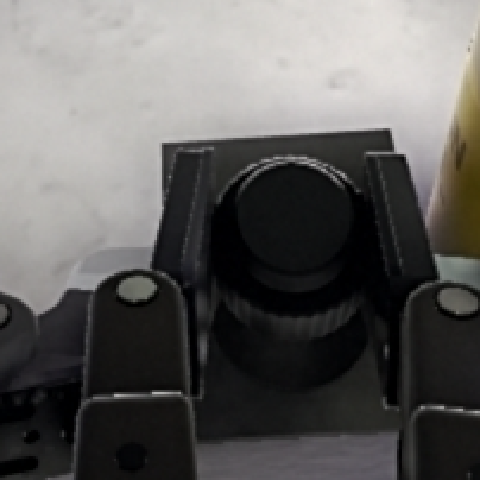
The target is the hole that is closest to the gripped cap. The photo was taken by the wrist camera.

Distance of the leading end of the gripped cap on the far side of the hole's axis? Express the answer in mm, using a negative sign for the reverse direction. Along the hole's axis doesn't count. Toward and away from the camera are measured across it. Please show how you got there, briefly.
Bottom at [290, 260], hole at [290, 305]
Gap along the axis ≈ 12.9 mm
Pushed straight in, it lands at [289, 294]
Its miss has a component of 10.7 px away from the camera
Scale that way ≈ 5.27 px/mm
Offset = 10.7 / 5.27 = 2.0 mm
So: +2.0
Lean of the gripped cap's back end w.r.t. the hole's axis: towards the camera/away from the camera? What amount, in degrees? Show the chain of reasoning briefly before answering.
Bottom at [290, 260]
20 mm back along its center line: [292, 215]
If it were straight, that would be at [293, 198]
The difference has a component of 16.6 px towards the camera
At about 5.65 px/mm, that's 16.6 / 5.65 = 2.9 mm
Its back end leans asin(2.9 / 20) = 8° that way, so its bottom points away from the camera
So: towards, 8°
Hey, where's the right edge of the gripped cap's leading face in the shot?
[370, 267]
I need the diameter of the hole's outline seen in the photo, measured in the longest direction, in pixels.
167 px
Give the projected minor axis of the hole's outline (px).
156 px
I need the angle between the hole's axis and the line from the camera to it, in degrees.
25°
